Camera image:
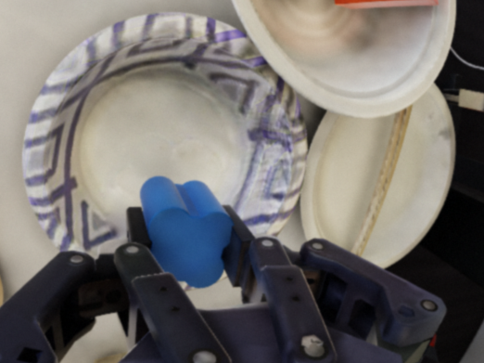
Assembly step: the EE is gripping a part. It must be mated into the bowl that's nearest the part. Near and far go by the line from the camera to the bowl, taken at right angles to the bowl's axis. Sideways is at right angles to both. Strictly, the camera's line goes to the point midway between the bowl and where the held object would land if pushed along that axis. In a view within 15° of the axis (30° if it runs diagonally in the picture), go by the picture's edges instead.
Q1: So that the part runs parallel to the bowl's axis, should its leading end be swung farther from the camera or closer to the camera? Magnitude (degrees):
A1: 1° farther
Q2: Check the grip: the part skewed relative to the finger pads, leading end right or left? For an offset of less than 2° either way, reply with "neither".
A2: neither
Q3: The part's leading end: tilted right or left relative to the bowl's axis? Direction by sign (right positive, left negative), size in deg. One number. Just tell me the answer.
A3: -1
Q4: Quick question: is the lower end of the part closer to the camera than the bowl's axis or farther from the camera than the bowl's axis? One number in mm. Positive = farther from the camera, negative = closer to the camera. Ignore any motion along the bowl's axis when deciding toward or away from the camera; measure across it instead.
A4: 19.0
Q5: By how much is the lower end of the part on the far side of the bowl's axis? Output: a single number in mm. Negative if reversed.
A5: 19.0
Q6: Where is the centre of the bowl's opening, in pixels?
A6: x=174, y=170
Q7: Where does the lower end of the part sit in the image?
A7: x=172, y=212
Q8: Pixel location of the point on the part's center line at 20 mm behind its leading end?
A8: x=179, y=229
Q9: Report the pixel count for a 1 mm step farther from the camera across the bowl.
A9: 1.9
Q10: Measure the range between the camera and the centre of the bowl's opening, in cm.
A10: 18.3 cm
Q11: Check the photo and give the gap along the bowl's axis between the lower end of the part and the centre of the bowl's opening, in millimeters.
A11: 1.9
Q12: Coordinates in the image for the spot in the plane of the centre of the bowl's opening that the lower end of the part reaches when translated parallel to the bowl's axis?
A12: x=172, y=210
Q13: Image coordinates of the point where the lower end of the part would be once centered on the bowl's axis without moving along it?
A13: x=175, y=171
